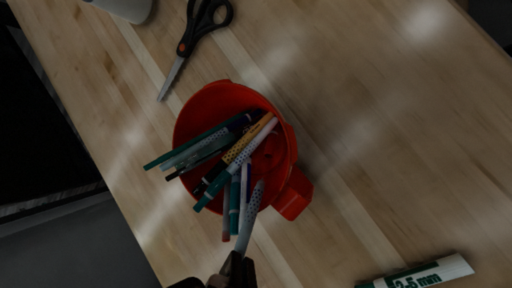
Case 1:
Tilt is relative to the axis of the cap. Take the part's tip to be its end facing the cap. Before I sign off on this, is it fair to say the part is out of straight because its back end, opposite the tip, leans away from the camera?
No

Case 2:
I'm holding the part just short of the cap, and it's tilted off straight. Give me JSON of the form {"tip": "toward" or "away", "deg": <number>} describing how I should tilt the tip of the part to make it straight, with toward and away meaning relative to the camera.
{"tip": "toward", "deg": 12}

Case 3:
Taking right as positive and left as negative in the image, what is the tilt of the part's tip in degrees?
3°

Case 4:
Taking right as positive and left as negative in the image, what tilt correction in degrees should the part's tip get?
-3°
